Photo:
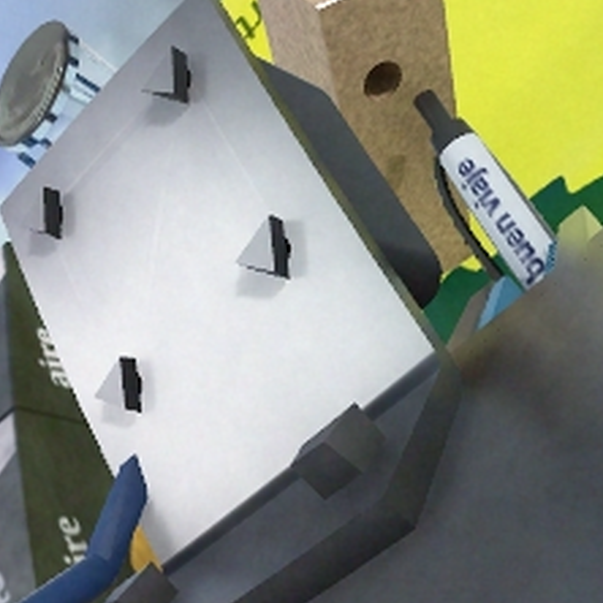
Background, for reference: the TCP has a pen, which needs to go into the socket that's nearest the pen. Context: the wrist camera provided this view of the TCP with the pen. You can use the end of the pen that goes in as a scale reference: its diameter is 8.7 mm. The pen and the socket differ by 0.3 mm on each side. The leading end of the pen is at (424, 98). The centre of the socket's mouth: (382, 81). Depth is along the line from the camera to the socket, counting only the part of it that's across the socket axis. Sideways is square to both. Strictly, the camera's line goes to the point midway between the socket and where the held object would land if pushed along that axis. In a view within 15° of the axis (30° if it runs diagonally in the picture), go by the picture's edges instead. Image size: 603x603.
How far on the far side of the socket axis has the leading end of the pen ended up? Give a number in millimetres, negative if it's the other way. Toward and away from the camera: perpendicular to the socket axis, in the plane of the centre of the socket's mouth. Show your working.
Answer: Leading end at (424, 98), socket at (382, 81)
Gap along the axis ≈ 5.5 mm
Pushed straight in, it lands at (408, 87)
Its miss has a component of 24.4 px further from the camera
Scale that way ≈ 3.4 px/mm
Offset = 24.4 / 3.4 = 7.2 mm
=> 7.2
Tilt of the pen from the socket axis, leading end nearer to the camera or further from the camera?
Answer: Nearer
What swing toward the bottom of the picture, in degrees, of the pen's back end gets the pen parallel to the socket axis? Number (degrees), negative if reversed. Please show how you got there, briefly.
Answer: Leading end at (424, 98)
30 mm back along its center line: (499, 205)
If it were straight, that would be at (518, 168)
The difference has a component of 41.6 px toward the bottom of the picture
At about 5.29 px/mm, that's 41.6 / 5.29 = 7.9 mm
Its back end leans asin(7.9 / 30) = 15° that way, so its leading end points toward the top of the picture
=> -15
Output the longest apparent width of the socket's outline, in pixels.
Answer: 45 px
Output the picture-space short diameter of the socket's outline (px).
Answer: 32 px
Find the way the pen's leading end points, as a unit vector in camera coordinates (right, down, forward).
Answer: [-0.52, -0.73, 0.46]
